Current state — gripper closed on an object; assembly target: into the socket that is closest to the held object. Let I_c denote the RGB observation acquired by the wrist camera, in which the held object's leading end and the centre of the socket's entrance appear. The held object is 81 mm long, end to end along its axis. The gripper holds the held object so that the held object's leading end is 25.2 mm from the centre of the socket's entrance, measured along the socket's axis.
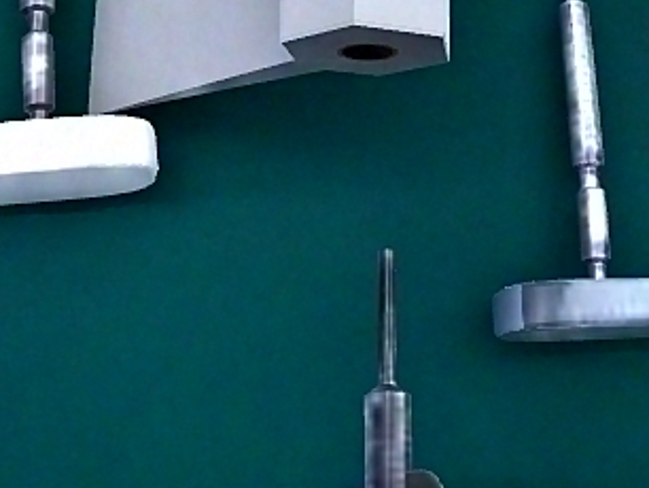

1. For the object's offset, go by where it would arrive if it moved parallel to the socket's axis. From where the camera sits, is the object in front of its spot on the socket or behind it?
behind
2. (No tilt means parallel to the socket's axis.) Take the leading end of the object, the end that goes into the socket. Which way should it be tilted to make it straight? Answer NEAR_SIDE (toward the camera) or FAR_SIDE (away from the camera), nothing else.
NEAR_SIDE
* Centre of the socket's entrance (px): (367, 52)
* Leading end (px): (386, 249)
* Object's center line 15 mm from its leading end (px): (387, 363)
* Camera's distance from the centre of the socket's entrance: 12.9 cm
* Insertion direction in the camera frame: [-0.01, -0.99, 0.14]
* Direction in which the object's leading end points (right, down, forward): [-0.02, -0.92, 0.39]
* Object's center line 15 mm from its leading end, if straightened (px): (387, 367)
